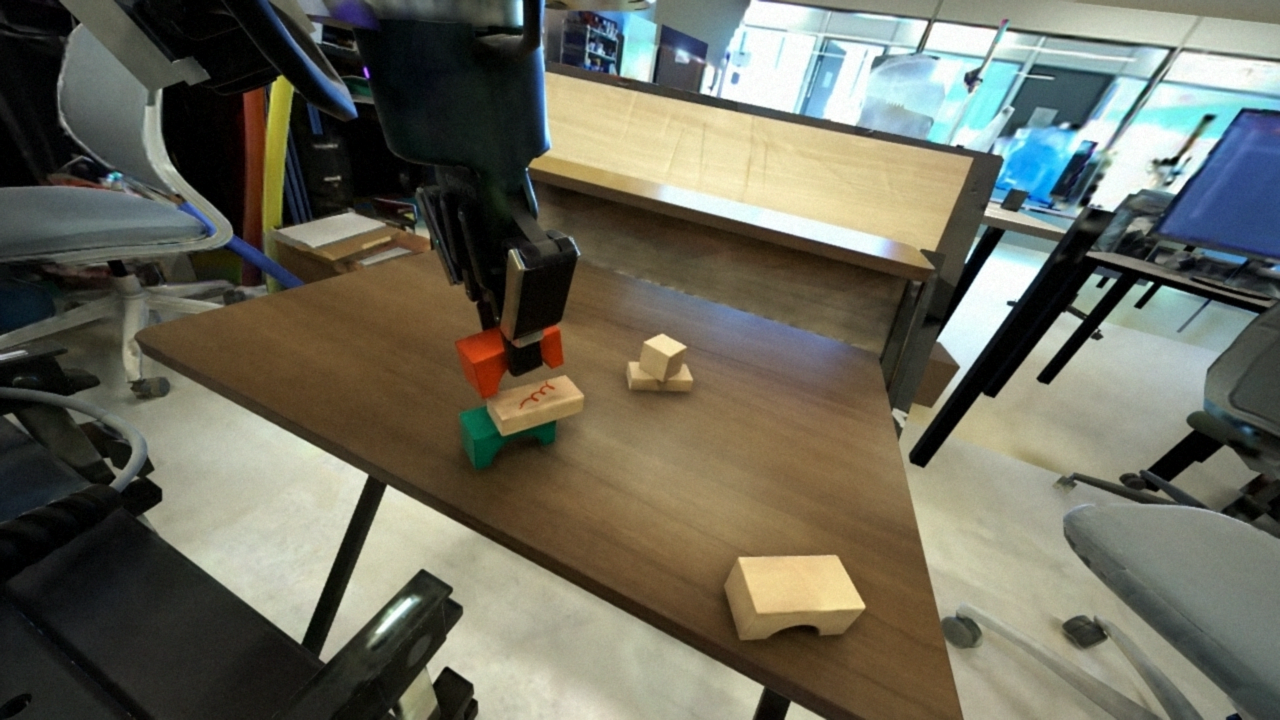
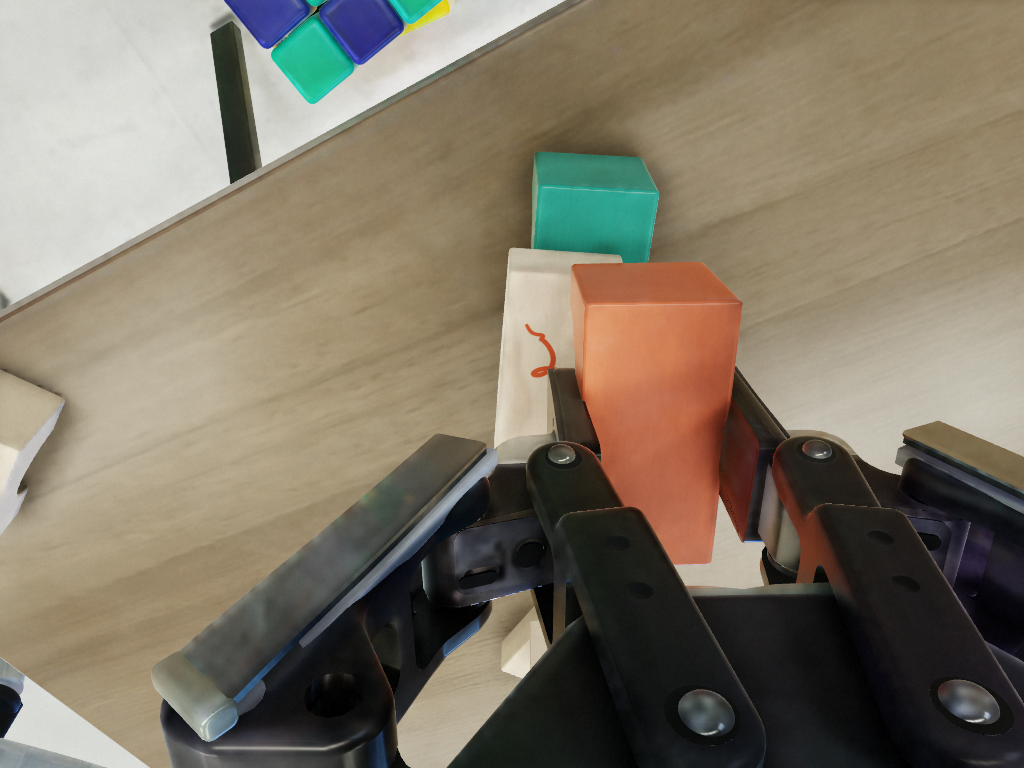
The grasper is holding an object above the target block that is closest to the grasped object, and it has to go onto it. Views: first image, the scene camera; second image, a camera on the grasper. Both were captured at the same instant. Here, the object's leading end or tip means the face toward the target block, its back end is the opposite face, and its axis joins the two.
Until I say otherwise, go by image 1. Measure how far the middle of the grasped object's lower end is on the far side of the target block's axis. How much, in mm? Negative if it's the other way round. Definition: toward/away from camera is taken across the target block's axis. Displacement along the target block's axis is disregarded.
+11.2
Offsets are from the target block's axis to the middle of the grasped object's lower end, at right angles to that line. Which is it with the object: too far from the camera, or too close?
Too far from the camera, 11.2 mm.
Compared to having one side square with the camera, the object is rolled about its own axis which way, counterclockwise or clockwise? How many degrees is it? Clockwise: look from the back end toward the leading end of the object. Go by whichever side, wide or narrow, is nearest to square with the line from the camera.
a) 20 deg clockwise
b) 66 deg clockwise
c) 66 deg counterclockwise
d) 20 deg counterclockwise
d
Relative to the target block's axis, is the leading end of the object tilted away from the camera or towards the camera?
away
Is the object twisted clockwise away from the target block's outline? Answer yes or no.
No
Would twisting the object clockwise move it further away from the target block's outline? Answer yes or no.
No
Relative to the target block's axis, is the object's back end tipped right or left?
left
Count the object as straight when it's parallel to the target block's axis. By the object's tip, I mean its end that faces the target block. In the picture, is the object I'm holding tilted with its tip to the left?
No
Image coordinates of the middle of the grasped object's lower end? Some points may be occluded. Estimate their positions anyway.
(515,370)
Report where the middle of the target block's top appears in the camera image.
(536,395)
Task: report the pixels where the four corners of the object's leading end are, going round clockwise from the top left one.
(464,377), (543,345), (564,364), (483,400)
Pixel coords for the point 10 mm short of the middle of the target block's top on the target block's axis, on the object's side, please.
(537,383)
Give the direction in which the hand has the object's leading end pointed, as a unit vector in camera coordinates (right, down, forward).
[-0.02, 0.80, 0.60]
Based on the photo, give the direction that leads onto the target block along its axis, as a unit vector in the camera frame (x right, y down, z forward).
[-0.16, 0.84, 0.52]
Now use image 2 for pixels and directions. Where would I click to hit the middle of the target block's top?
(555,382)
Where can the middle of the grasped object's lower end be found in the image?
(629,385)
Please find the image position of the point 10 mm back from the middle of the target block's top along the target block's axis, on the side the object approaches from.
(557,404)
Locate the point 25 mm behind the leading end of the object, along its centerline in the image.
(650,433)
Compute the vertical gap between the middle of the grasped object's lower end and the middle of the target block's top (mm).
12.9 mm
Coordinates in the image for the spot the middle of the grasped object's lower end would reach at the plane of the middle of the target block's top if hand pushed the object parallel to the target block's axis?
(623,357)
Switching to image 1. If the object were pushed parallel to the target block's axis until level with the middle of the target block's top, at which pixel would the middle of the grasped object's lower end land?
(515,385)
